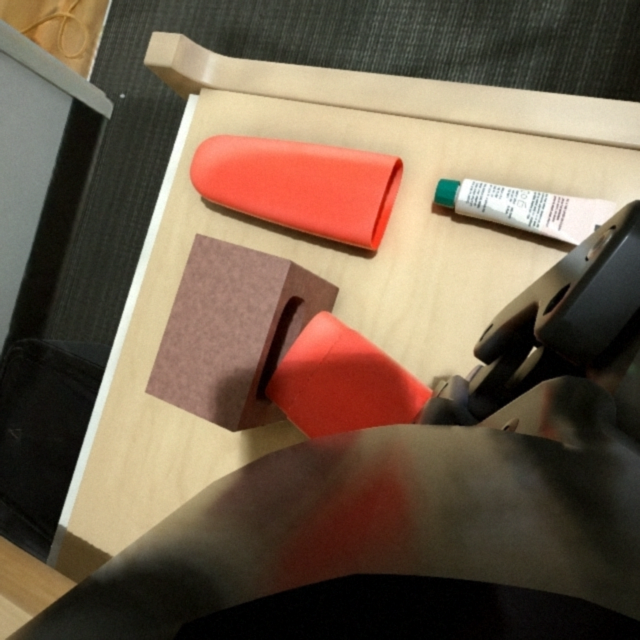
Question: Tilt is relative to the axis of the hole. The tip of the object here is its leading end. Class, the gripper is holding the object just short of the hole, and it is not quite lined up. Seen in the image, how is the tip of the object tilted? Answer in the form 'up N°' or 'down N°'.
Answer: up 19°
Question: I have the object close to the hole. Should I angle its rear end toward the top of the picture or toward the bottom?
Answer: Top
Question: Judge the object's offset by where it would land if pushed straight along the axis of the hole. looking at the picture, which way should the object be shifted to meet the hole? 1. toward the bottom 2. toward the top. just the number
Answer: 1
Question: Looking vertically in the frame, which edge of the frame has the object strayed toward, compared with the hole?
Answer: The top edge
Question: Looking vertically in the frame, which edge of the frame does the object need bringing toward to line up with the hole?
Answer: The bottom edge
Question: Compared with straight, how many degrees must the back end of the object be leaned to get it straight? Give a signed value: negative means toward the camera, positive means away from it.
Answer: +3°
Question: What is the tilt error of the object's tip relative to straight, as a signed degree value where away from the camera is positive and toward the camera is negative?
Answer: +3°
